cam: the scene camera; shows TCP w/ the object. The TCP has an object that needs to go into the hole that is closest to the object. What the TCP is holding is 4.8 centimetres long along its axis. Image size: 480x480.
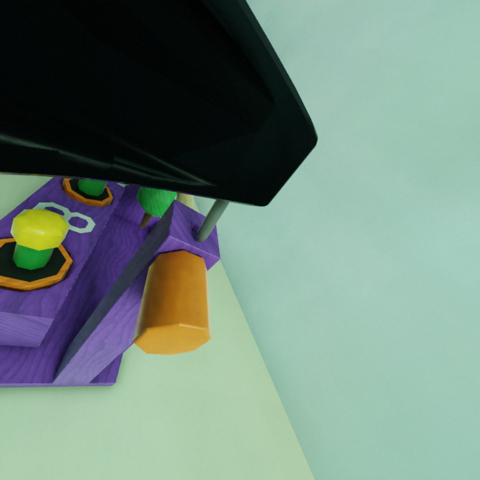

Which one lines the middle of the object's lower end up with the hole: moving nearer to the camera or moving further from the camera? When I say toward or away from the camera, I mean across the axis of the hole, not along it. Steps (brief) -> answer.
Bottom at [198, 240], hole at [196, 227]
Gap along the axis ≈ 0.6 mm
Pushed straight in, it lands at [197, 241]
Its miss has a component of 10.5 px nearer to the camera
Scale that way ≈ 1.39 px/mm
Offset = 10.5 / 1.39 = 7.6 mm
Final answer: further
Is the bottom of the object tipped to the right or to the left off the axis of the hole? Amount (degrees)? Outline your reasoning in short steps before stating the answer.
Bottom at [198, 240]
10 mm back along its center line: [210, 221]
If it were straight, that would be at [214, 223]
The difference has a component of 4.3 px to the left
At about 2.88 px/mm, that's 4.3 / 2.88 = 1.5 mm
Its tail end leans asin(1.5 / 10) = 9° that way, so its bottom points to the right
Final answer: 9° right
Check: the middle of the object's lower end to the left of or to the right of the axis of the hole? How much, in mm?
3.8 mm right
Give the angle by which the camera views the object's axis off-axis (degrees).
53
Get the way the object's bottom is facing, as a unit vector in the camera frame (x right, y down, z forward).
[-0.53, 0.68, 0.50]
